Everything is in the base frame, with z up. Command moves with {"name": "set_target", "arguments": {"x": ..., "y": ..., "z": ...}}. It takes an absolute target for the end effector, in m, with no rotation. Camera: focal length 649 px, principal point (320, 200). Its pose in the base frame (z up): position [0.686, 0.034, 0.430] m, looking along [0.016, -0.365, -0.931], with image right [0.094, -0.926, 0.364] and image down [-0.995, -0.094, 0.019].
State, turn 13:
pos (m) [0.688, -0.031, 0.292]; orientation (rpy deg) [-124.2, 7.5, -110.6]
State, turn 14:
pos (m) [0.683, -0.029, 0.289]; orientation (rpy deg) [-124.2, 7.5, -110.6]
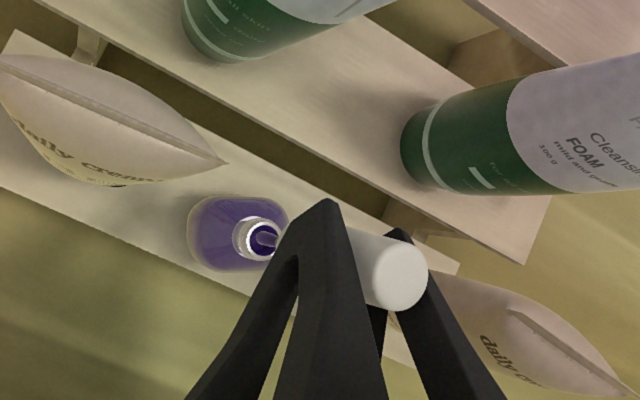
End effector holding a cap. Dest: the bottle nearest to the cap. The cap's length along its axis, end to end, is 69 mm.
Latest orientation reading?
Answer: [-124.2, 7.5, -110.6]
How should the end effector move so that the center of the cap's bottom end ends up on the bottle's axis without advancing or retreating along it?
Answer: {"name": "set_target", "arguments": {"x": 0.682, "y": -0.032, "z": 0.289}}
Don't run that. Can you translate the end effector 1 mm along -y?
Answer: {"name": "set_target", "arguments": {"x": 0.683, "y": -0.030, "z": 0.289}}
